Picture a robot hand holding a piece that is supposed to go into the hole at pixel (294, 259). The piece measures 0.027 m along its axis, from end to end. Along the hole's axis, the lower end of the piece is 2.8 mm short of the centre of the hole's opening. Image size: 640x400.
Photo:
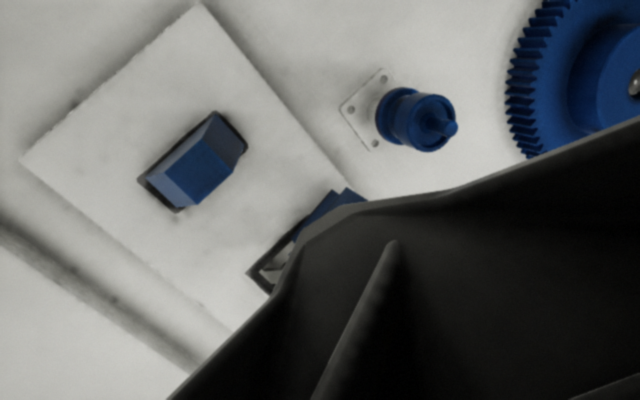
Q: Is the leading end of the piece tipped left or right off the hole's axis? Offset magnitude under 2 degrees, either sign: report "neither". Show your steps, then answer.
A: Leading end at (321, 222)
10 mm back along its center line: (333, 233)
If it were straight, that would be at (336, 236)
The difference has a component of 3.5 px left
At about 3.86 px/mm, that's 3.5 / 3.86 = 0.9 mm
Its tail end leans asin(0.9 / 10) = 5° that way, so its leading end points right
=> right

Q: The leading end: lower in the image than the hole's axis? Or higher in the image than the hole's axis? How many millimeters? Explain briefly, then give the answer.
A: Leading end at (321, 222), hole at (294, 259)
Gap along the axis ≈ 2.8 mm
Pushed straight in, it lands at (318, 218)
Its miss has a component of 36.9 px toward the top of the picture
Scale that way ≈ 3.43 px/mm
Offset = 36.9 / 3.43 = 10.8 mm
=> higher, 10.8 mm

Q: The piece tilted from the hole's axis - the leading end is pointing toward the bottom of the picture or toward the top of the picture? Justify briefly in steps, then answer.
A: Leading end at (321, 222)
10 mm back along its center line: (333, 233)
If it were straight, that would be at (336, 236)
The difference has a component of 2.9 px toward the top of the picture
At about 3.83 px/mm, that's 2.9 / 3.83 = 0.8 mm
Its tail end leans asin(0.8 / 10) = 5° that way, so its leading end points toward the bottom of the picture
=> down

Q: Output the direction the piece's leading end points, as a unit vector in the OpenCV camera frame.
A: [-0.27, -0.23, 0.93]

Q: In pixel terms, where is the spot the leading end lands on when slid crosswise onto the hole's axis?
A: (297, 263)
